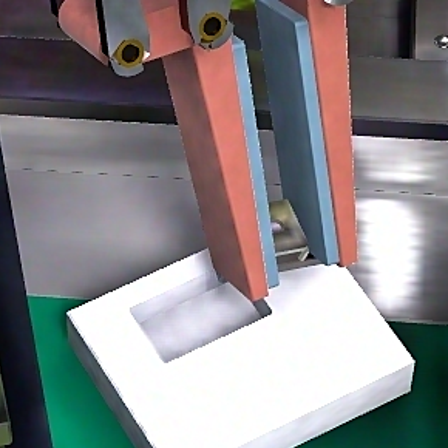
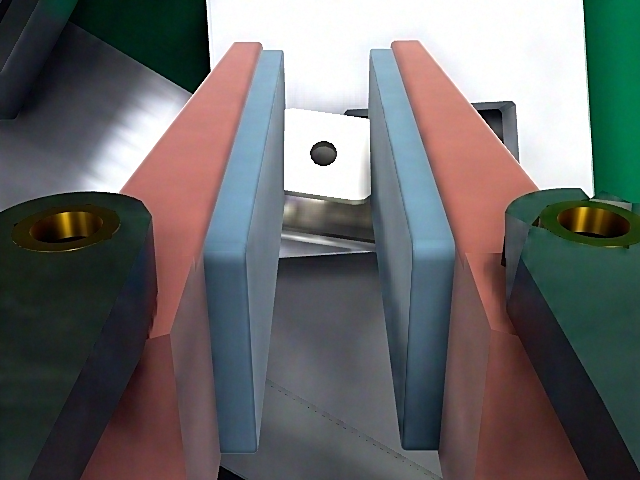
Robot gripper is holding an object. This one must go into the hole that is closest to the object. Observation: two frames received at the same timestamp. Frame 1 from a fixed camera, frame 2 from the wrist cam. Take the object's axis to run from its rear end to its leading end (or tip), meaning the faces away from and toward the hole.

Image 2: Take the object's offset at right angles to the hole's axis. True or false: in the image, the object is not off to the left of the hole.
False
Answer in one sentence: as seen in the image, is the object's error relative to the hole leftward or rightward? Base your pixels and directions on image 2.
Its error is leftward.
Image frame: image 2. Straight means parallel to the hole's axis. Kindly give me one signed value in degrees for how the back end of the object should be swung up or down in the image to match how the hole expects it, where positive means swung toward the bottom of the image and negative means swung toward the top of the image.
+16°
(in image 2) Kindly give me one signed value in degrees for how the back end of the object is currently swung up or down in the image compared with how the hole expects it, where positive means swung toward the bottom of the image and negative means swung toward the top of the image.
-16°
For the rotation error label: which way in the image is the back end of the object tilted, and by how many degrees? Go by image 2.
Left, 3°
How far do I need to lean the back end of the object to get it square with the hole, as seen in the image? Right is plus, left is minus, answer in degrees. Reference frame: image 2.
3°
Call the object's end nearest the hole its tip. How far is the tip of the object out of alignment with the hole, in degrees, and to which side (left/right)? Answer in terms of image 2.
3 degrees, right
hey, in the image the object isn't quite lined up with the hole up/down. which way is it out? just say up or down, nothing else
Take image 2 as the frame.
down
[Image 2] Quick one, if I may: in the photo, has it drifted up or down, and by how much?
Down, 7 mm
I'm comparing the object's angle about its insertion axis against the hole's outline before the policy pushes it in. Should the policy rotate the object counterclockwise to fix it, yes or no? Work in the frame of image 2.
Yes.
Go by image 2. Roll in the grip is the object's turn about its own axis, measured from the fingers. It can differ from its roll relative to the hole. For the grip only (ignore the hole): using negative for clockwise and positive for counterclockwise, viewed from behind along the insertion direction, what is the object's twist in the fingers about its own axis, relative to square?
-9°
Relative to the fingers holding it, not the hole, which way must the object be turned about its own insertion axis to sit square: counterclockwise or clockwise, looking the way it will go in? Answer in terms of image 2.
Counterclockwise
